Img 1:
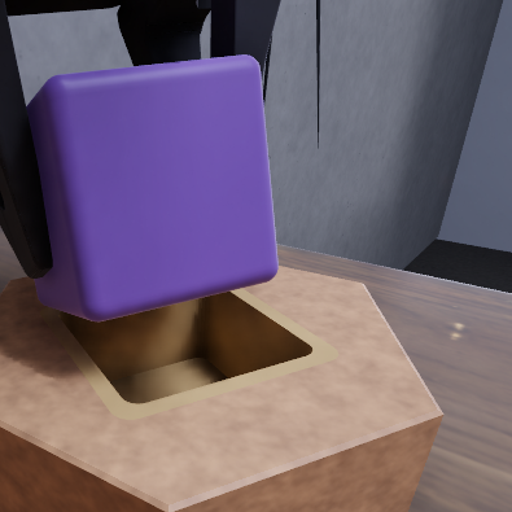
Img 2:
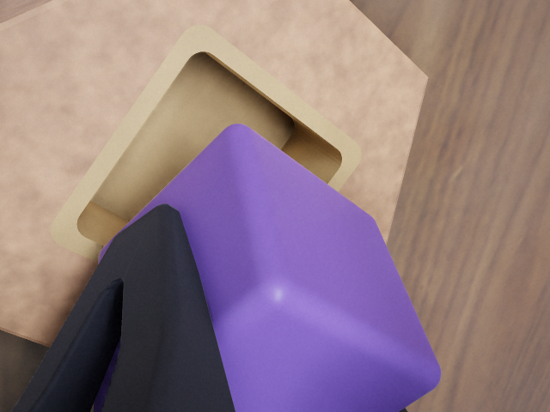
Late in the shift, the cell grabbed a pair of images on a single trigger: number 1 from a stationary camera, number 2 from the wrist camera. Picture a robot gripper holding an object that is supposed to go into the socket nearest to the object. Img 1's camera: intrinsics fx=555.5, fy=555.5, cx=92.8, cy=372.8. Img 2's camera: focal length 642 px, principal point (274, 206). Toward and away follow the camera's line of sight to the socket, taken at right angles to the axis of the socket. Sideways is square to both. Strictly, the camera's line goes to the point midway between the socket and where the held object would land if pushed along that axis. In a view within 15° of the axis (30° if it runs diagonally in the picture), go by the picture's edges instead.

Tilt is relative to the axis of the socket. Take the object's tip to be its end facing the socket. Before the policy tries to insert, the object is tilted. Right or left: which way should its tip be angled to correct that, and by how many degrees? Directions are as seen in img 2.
Left, 19 degrees
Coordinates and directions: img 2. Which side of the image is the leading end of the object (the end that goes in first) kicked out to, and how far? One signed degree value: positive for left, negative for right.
-19°
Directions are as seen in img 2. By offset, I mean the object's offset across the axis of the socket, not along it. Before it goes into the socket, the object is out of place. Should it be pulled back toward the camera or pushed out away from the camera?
Pulled back
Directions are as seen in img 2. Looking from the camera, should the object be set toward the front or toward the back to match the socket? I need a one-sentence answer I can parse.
It should be set toward the front.
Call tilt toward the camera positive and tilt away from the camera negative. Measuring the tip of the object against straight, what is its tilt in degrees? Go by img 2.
+6°
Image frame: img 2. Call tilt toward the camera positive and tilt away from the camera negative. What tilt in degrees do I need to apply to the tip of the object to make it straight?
-6°
